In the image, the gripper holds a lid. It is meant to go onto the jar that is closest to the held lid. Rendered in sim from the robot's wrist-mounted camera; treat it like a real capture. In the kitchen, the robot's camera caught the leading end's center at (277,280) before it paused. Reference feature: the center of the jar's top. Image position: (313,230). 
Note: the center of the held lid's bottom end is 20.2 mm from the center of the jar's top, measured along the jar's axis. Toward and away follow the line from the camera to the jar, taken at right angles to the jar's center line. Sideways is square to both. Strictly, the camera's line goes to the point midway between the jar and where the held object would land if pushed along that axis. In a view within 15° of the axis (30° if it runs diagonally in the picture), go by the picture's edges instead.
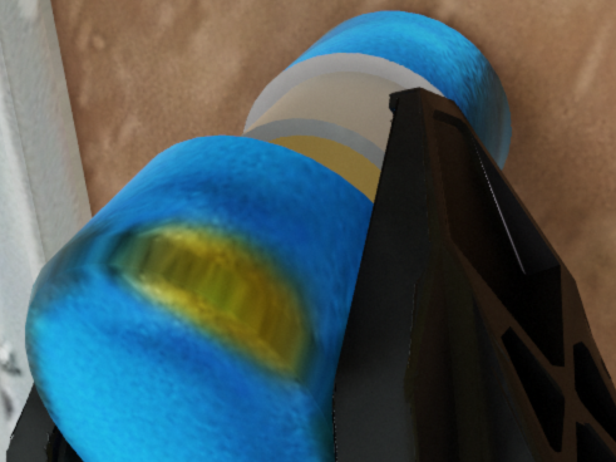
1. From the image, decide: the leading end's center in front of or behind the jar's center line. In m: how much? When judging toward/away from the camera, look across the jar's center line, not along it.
In front, 0.0059 m
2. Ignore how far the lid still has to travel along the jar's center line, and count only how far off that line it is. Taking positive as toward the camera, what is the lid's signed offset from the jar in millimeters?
+5.9 mm
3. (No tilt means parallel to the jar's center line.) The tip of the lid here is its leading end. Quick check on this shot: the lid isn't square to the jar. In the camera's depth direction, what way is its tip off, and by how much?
Toward the camera, 14°
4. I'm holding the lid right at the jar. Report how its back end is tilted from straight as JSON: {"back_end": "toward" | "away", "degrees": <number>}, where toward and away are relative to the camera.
{"back_end": "away", "degrees": 14}
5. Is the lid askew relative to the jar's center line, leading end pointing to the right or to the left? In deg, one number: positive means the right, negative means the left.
0
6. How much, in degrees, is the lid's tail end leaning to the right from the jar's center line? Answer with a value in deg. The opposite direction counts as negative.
0
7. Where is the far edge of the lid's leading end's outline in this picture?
(213,364)
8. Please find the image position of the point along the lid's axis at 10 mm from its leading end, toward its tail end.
(225,348)
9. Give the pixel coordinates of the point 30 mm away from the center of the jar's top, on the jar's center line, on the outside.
(205,372)
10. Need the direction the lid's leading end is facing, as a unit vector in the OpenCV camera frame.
[0.46, -0.46, 0.76]
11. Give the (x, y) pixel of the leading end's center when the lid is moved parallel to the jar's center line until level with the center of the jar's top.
(342,195)
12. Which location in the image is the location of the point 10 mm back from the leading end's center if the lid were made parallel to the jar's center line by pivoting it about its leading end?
(237,333)
